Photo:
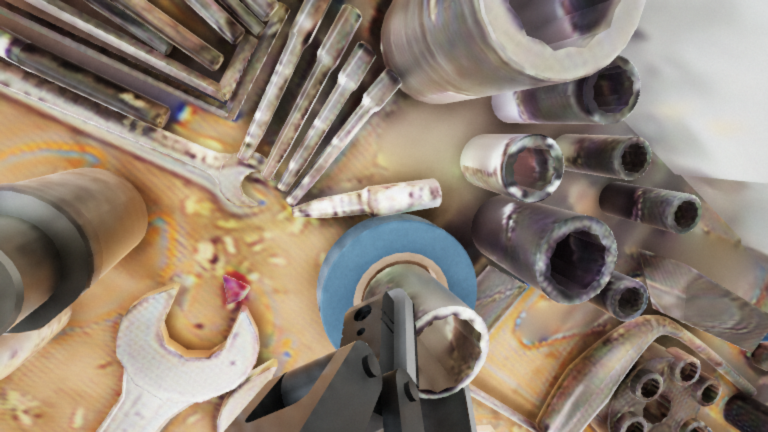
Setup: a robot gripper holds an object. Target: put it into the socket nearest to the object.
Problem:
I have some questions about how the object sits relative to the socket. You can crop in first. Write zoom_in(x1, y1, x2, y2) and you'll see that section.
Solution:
zoom_in(300, 200, 500, 400)
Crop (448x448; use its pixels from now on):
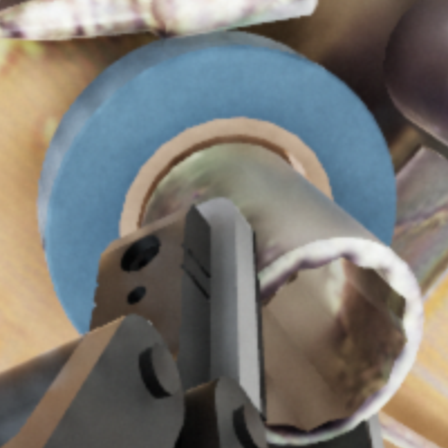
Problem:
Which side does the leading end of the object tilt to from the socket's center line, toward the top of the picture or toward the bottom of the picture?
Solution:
Up
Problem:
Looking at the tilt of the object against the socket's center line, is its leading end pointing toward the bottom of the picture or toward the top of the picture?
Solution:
Up
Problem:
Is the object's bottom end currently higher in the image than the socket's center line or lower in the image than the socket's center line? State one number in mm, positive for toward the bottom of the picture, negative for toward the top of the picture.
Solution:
-2
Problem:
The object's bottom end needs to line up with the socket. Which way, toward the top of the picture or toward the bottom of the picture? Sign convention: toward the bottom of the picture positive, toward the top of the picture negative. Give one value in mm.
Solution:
+2
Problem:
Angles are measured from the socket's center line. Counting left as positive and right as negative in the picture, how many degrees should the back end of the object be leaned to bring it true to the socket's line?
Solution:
5°
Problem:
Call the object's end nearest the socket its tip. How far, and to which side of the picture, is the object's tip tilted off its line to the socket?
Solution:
5° to the left
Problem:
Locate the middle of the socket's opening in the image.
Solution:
(229, 224)
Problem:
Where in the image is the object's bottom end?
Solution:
(224, 225)
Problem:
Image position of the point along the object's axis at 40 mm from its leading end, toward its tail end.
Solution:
(323, 345)
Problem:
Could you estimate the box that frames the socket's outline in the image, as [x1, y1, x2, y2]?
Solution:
[137, 134, 317, 312]
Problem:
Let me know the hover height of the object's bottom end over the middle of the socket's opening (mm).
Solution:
4 mm
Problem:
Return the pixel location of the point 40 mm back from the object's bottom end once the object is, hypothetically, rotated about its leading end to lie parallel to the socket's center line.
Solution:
(300, 328)
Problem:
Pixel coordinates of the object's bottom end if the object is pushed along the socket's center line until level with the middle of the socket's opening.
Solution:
(218, 217)
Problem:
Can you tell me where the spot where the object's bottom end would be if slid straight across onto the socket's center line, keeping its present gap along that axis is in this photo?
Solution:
(235, 233)
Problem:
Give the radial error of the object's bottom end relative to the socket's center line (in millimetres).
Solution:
3 mm
